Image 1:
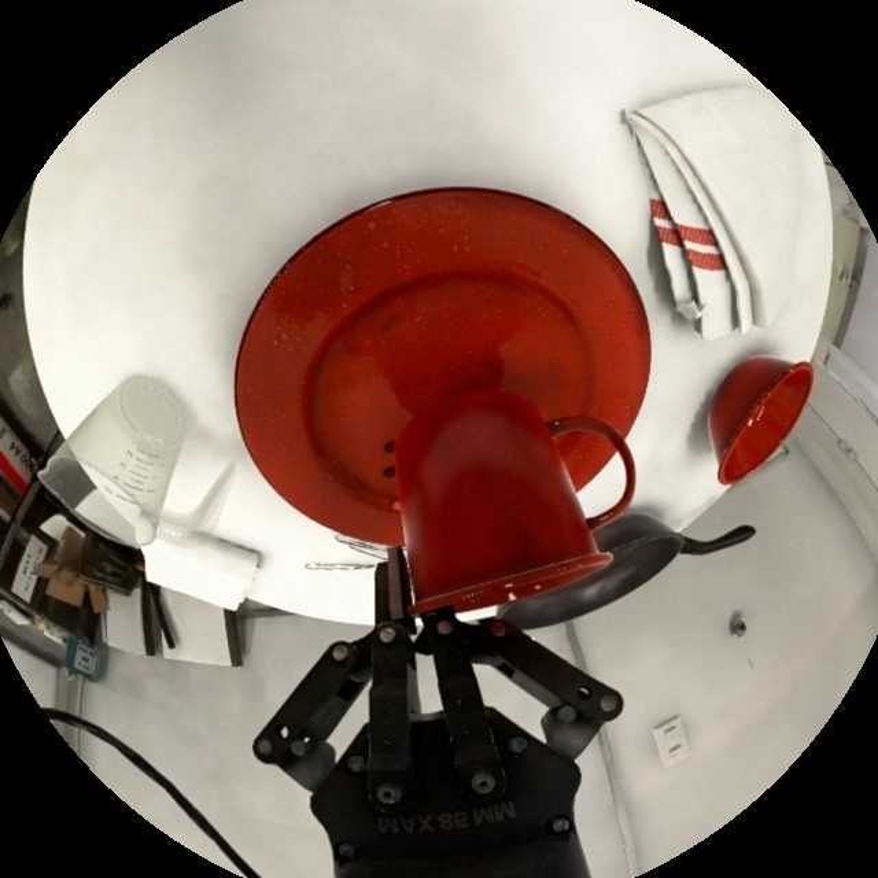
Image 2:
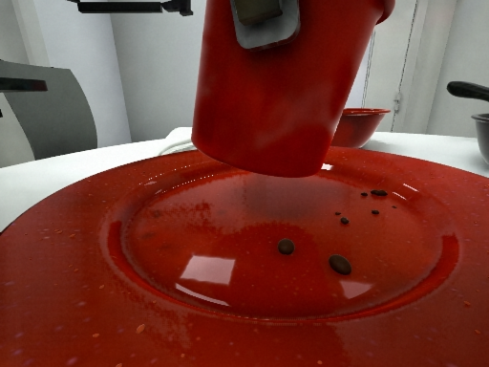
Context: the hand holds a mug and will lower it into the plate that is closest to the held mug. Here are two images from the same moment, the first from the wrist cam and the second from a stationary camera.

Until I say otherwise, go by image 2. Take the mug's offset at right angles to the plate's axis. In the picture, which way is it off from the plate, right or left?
left
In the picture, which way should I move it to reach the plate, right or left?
right
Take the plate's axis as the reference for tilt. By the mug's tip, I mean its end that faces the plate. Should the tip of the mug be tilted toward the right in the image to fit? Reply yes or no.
yes
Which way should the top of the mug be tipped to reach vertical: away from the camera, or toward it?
away
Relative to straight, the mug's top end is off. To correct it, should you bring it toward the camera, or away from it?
away
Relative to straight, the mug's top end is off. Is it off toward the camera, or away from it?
toward
